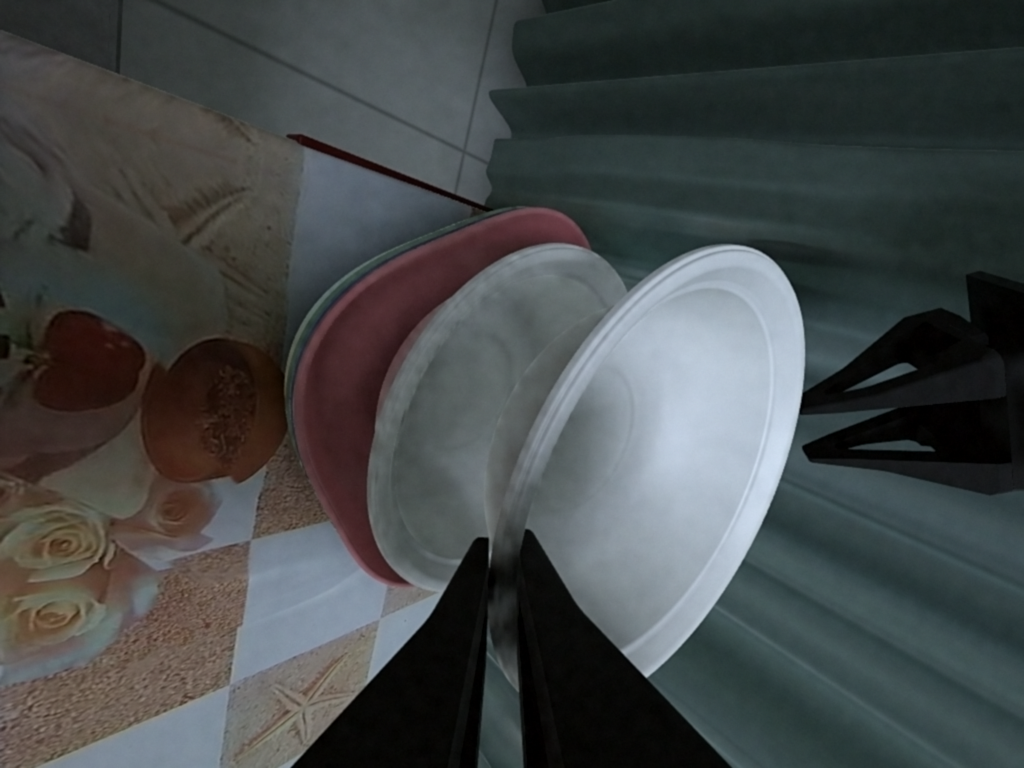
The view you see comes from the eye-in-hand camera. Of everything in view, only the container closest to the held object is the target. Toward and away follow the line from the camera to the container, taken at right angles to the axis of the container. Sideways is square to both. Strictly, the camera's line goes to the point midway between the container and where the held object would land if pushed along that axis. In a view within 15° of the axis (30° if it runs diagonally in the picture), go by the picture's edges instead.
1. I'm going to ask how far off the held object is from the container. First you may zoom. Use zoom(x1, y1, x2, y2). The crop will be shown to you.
zoom(180, 80, 760, 660)
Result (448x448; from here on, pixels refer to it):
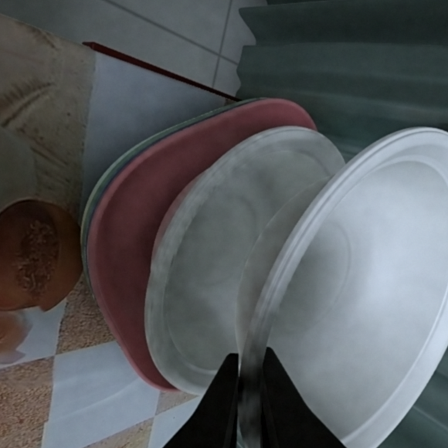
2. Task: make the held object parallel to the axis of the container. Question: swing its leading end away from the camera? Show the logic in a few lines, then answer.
Leading end at [309, 275]
30 mm back along its center line: [363, 303]
If it were straight, that would be at [367, 306]
The difference has a component of 3.8 px towards the camera
At about 0.85 px/mm, that's 3.8 / 0.85 = 4.5 mm
Its tail end leans asin(4.5 / 30) = 9° that way, so its leading end points away from the camera
Final answer: No
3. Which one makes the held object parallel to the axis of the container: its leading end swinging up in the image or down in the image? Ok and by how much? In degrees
0 degrees
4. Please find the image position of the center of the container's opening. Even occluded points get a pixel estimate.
[276, 271]
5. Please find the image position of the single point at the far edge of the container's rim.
[325, 297]
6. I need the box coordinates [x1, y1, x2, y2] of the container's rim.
[162, 140, 349, 387]
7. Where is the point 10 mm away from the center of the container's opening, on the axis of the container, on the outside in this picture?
[291, 280]
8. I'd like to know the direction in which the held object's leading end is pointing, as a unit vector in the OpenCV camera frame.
[-0.62, -0.29, 0.73]
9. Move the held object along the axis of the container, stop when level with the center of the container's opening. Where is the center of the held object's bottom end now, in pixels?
[280, 261]
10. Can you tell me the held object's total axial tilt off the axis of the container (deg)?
9 degrees
